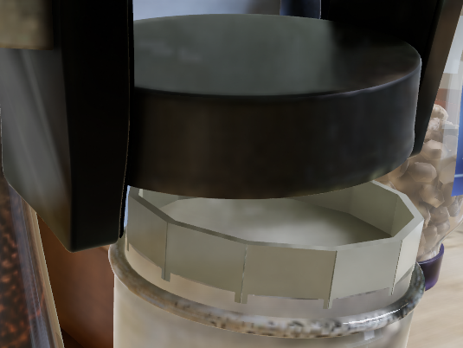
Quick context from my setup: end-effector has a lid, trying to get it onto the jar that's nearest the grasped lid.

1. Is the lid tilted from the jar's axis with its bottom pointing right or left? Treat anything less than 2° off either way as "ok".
right
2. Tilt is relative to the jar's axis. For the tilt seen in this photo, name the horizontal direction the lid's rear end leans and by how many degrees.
Left, 6°
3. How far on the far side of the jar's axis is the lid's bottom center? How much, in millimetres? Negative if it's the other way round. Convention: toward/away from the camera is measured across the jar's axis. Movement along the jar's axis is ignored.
1
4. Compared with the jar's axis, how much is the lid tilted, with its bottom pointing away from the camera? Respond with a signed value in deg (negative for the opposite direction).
5
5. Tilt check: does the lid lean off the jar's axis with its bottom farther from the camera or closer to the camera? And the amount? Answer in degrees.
5° farther
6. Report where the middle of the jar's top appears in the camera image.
[276, 194]
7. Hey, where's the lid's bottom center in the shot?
[240, 133]
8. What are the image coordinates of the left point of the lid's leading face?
[68, 129]
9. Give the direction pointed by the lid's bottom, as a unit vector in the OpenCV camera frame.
[-0.02, 0.85, 0.53]
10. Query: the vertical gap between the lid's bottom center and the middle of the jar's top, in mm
8
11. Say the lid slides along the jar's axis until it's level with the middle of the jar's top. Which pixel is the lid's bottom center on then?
[235, 186]
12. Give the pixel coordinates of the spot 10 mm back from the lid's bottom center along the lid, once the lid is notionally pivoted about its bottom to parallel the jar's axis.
[247, 62]
